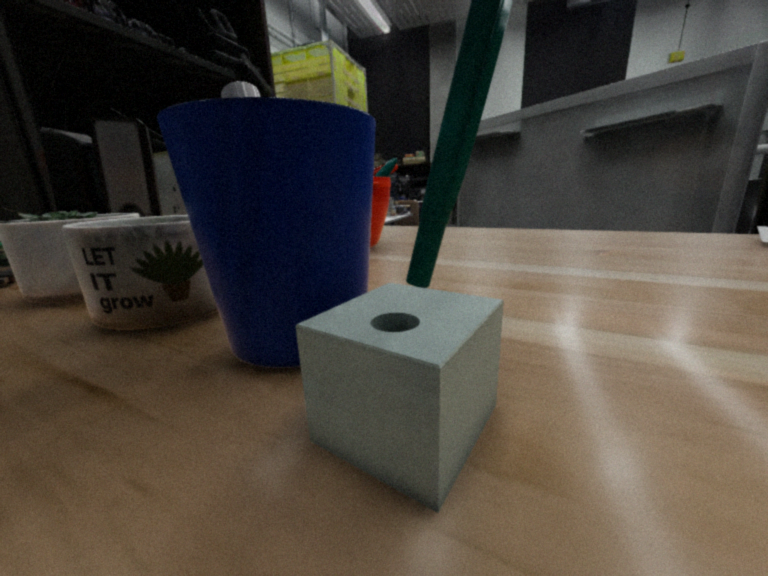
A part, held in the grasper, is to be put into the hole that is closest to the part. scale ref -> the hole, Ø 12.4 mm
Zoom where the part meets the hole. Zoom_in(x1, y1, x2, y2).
zoom_in(290, 130, 540, 380)
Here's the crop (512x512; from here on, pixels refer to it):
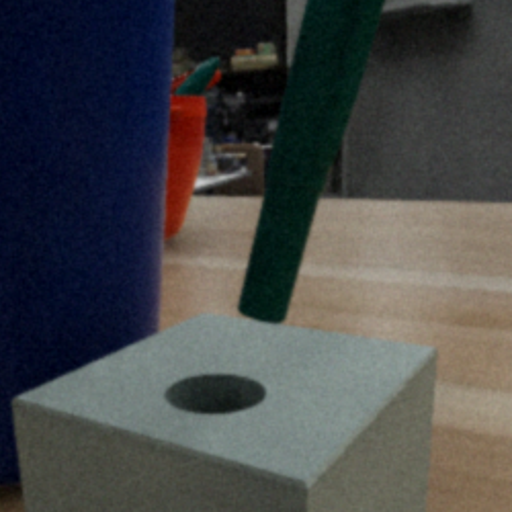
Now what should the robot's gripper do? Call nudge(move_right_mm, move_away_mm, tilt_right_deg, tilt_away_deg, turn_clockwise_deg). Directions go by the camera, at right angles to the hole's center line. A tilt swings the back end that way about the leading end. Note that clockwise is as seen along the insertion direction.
nudge(-5.7, -2.3, -15, -6, 0)
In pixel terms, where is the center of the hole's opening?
(215, 392)
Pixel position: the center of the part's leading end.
(260, 318)
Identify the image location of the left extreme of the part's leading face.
(236, 312)
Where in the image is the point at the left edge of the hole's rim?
(164, 393)
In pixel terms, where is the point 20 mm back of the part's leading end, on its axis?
(303, 152)
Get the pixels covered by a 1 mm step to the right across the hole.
8.2
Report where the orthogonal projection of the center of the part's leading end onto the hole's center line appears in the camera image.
(213, 324)
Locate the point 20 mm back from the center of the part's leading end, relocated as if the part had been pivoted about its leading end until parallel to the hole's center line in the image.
(258, 148)
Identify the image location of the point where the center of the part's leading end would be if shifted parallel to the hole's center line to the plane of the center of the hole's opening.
(260, 384)
